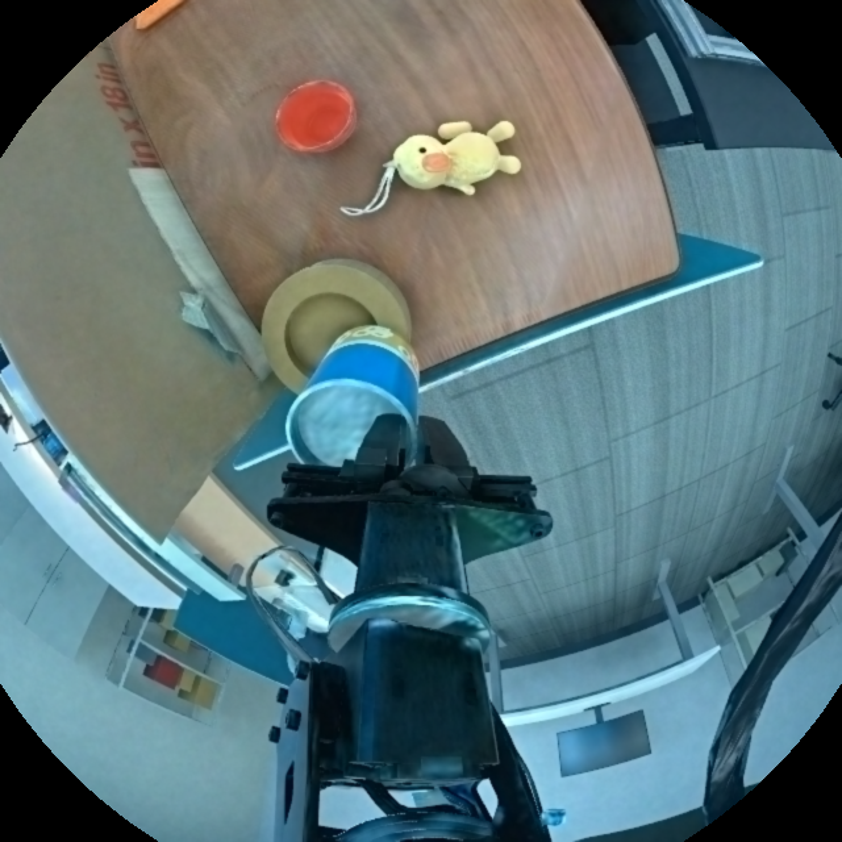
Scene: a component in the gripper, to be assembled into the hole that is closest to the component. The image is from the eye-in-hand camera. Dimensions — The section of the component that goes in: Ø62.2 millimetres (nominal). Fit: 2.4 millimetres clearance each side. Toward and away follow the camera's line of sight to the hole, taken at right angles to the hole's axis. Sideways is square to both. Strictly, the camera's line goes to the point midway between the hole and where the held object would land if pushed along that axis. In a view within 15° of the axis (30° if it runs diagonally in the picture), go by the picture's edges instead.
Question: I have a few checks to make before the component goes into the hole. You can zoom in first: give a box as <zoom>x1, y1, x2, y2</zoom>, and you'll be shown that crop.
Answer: <zoom>200, 240, 530, 570</zoom>
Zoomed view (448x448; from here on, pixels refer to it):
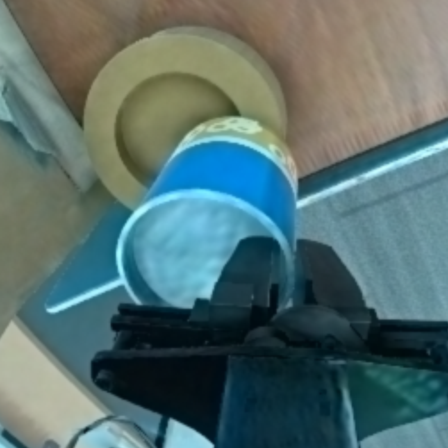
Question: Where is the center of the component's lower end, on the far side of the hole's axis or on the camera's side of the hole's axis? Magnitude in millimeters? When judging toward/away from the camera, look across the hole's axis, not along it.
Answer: far side, 3 mm
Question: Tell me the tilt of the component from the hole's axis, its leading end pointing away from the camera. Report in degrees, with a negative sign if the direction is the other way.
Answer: 0.4
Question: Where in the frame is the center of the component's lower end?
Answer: (234, 176)
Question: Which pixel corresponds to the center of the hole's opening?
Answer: (178, 139)
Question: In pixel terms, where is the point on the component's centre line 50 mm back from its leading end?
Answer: (216, 230)
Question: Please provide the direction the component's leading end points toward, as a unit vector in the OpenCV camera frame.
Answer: [0.02, -0.56, 0.83]
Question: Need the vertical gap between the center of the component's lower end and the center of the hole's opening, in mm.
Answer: 3 mm
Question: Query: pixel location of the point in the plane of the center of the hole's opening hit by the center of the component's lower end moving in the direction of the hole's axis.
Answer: (235, 174)
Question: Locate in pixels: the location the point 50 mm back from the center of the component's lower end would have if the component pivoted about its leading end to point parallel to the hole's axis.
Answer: (215, 231)
